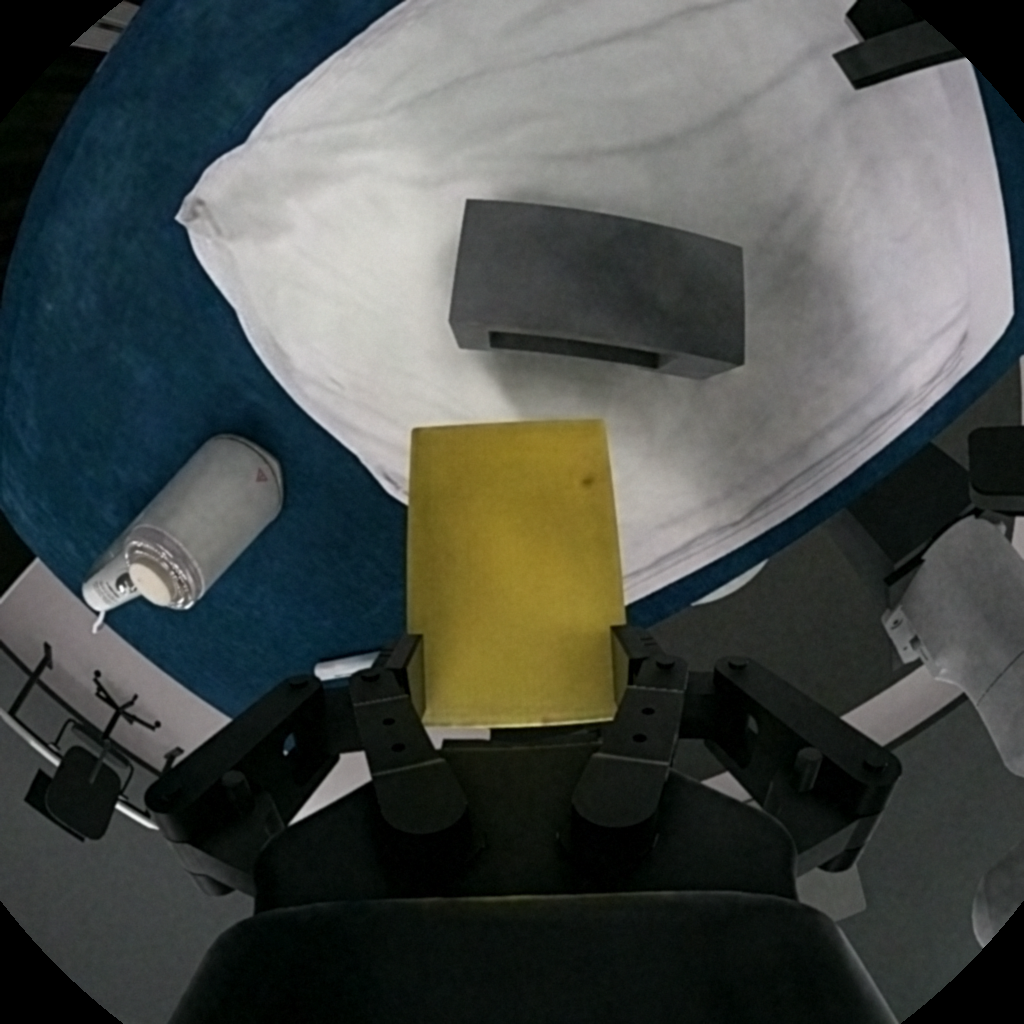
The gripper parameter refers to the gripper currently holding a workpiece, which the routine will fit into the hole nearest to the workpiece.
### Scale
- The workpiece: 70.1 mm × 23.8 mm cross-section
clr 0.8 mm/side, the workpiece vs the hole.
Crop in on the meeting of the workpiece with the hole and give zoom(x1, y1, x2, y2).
zoom(220, 240, 780, 800)
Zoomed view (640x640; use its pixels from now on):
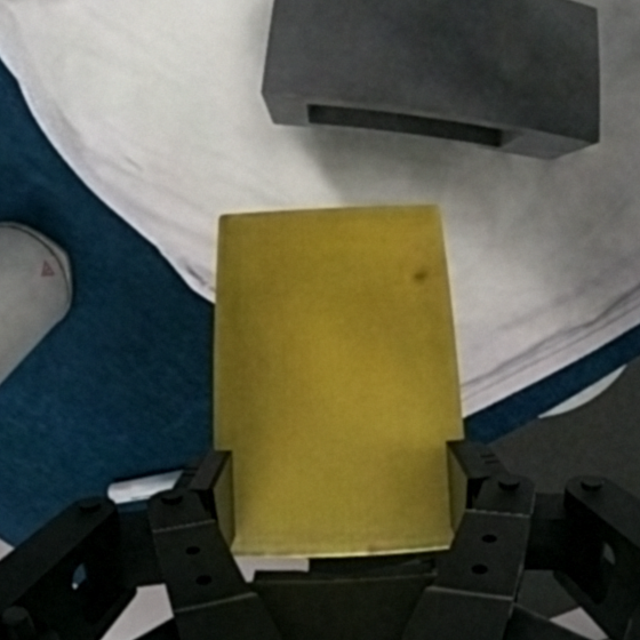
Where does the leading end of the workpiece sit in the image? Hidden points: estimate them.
(329, 223)
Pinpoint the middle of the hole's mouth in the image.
(413, 125)
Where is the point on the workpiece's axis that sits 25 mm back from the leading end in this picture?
(332, 294)
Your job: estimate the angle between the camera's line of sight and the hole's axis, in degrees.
75.0
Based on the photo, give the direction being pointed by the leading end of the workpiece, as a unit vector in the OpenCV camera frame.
[-0.04, -0.96, 0.28]
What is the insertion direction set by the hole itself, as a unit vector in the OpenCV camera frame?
[0.09, -0.99, -0.12]
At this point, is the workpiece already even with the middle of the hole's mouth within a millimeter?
No
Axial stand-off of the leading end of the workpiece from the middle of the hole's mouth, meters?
0.0366 m
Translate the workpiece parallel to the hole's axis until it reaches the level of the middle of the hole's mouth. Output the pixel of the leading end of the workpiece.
(339, 117)
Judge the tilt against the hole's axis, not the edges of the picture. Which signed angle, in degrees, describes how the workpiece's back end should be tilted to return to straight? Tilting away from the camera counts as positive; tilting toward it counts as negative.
+22.6°
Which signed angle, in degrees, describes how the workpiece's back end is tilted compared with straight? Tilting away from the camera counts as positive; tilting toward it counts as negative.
-22.6°
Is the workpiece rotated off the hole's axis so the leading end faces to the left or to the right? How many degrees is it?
8.7 degrees left
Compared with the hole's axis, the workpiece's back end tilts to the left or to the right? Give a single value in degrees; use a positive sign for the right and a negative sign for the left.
8.7
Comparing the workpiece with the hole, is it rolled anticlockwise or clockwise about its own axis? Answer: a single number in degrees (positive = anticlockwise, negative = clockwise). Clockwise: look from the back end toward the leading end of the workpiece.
2.8
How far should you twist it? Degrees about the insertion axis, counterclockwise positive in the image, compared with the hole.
-2.8
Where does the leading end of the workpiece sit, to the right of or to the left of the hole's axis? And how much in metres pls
0.0249 m left
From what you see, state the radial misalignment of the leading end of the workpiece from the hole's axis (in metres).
0.0249
